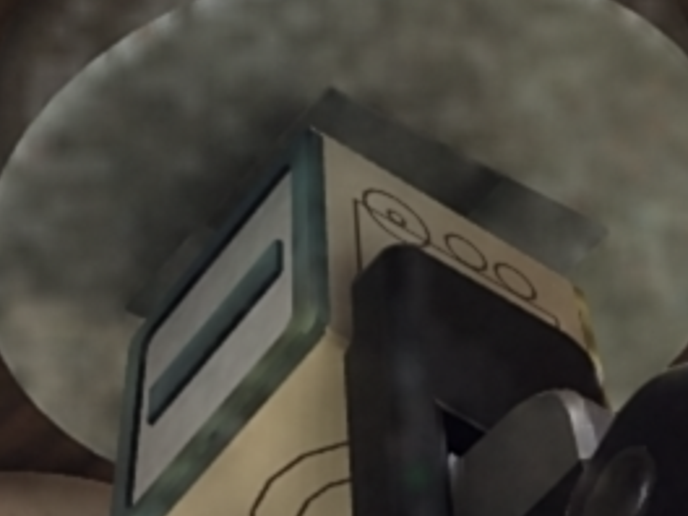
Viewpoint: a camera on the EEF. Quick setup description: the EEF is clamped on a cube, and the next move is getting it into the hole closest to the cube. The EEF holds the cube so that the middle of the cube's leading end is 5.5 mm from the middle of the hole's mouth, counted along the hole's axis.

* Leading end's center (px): (354, 313)
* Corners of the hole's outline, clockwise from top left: (327, 84), (612, 230), (401, 426), (122, 309)
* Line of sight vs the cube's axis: 37°
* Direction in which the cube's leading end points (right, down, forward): [0.00, -0.49, 0.87]
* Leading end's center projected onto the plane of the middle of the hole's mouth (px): (346, 270)
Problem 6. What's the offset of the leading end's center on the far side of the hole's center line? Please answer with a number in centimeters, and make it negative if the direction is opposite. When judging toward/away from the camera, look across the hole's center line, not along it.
-0.04
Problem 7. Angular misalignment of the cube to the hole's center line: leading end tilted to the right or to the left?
Right
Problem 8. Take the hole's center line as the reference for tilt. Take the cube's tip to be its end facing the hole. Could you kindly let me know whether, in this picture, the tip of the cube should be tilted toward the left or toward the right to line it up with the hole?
The tip should be tilted toward the left.
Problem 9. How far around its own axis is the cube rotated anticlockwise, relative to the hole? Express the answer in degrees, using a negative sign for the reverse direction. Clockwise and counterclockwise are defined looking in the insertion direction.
1
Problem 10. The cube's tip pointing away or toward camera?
away
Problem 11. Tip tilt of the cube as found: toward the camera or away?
As found, the tip is tilted 11° away from the camera.
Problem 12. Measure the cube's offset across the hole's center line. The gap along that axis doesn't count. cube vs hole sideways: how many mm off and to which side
2.0 mm, left
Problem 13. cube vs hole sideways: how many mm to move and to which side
2.0 mm, right
